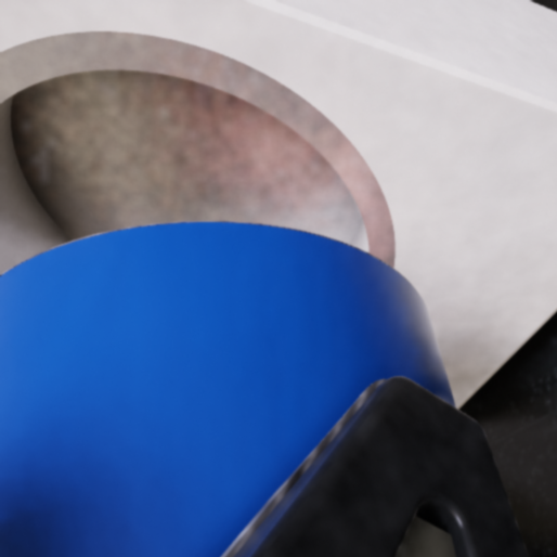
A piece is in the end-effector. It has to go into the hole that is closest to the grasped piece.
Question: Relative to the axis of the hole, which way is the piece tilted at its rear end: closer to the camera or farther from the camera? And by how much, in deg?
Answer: 4° farther
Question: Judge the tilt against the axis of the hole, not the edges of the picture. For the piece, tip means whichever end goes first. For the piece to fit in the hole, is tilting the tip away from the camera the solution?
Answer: Yes
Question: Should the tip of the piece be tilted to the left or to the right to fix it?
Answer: The tip should be tilted to the right.
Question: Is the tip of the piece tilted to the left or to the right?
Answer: The tip is tilted to the left.
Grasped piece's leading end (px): [218, 372]
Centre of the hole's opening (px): [179, 260]
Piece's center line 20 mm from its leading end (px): [223, 472]
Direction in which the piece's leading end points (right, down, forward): [-0.16, -0.86, 0.49]
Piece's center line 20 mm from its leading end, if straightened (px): [202, 469]
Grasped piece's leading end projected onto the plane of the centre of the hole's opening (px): [236, 264]
